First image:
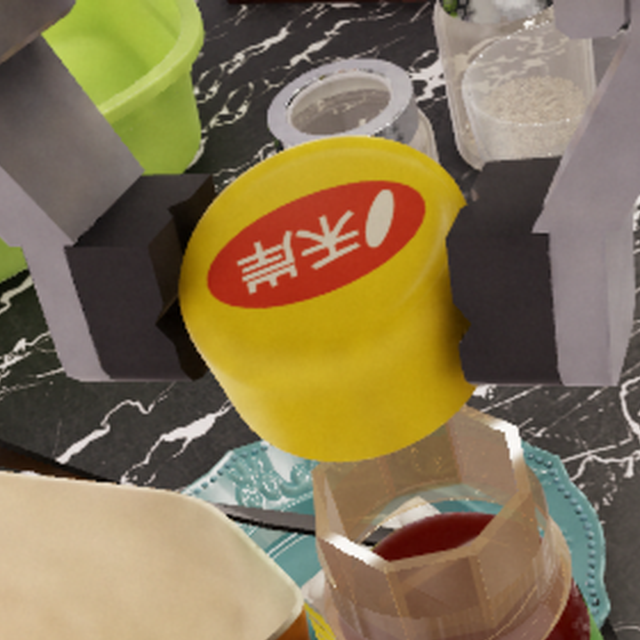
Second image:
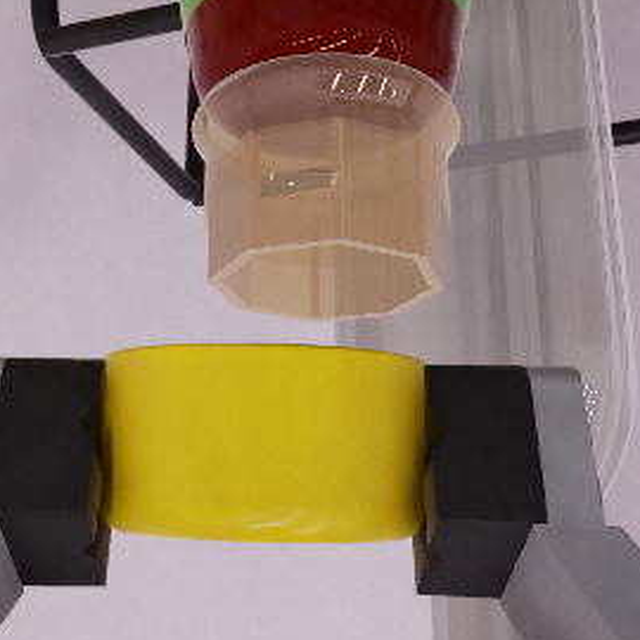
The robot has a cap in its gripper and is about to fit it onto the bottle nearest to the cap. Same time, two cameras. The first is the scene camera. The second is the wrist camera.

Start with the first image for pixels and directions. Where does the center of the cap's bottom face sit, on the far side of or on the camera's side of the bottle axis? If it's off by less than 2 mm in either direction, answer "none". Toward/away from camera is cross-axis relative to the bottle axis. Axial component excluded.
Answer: far side

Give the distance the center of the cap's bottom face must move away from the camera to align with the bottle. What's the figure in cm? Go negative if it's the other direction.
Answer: -1.2

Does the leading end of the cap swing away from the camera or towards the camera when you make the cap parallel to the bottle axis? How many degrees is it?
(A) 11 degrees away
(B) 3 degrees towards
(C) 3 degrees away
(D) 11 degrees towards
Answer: D

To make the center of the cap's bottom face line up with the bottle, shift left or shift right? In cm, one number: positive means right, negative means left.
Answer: +0.2

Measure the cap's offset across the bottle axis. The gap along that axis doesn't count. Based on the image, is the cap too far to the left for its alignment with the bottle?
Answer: Yes

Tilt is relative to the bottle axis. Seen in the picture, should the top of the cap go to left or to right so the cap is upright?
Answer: right

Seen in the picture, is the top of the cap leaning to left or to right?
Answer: left
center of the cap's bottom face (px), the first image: x=360, y=341
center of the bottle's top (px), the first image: x=418, y=480
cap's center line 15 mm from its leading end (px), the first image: x=320, y=256
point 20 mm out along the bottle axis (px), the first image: x=382, y=350
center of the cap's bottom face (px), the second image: x=264, y=359
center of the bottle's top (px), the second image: x=326, y=284
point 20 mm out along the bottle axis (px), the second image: x=327, y=466
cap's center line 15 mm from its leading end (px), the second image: x=261, y=515
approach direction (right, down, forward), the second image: [0.02, -0.93, 0.38]
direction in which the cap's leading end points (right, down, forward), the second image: [0.02, -0.98, 0.18]
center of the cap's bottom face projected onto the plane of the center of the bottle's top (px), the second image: x=265, y=248
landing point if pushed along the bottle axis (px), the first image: x=381, y=414

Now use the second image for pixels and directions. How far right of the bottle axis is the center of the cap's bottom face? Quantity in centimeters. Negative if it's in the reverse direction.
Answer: -0.6

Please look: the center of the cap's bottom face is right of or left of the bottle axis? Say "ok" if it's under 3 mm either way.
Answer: left
